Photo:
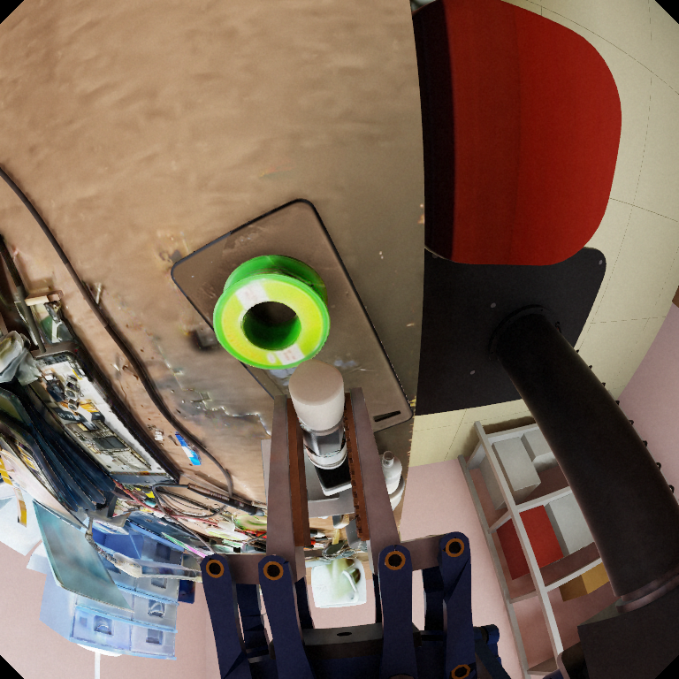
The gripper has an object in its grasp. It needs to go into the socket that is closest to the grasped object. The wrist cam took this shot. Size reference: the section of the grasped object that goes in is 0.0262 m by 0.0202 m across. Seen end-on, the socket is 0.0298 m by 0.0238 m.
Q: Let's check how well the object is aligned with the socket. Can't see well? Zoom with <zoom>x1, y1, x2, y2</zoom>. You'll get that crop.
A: <zoom>220, 370, 470, 620</zoom>
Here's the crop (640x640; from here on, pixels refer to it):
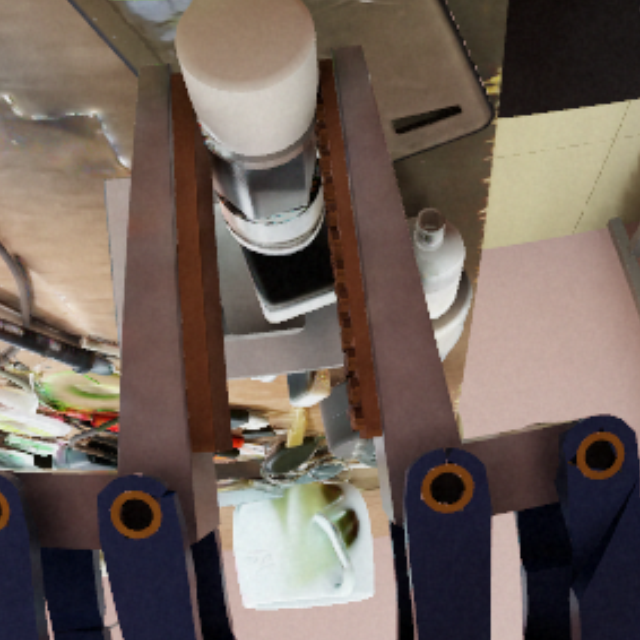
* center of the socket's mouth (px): (247, 269)
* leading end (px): (290, 257)
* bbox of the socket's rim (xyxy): [189, 195, 305, 341]
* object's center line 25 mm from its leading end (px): (282, 208)
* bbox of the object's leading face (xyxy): [229, 191, 355, 327]
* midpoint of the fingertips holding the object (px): (257, 104)
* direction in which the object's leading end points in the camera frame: [0.04, 0.69, 0.72]
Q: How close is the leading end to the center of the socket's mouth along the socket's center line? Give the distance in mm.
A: Unclear from nearly end-on: about 0 to 18 mm. A look from the side would settle it.
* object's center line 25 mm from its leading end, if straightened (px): (283, 249)
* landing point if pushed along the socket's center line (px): (292, 259)
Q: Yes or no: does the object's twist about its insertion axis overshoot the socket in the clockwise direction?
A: No
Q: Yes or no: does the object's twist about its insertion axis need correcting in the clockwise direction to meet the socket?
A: Yes
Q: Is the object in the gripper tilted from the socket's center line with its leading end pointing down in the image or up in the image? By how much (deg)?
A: 17° down
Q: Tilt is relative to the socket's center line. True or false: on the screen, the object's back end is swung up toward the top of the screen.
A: True
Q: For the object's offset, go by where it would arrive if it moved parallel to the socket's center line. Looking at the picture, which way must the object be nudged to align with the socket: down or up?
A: Down
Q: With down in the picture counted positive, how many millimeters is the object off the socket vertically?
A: -2 mm
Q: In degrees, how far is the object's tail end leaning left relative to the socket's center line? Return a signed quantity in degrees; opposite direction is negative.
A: 1
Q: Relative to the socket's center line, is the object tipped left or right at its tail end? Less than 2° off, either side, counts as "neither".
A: neither
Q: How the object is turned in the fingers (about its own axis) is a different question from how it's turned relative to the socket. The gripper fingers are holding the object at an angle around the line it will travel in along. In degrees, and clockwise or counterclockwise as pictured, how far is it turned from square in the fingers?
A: 14 degrees, counterclockwise
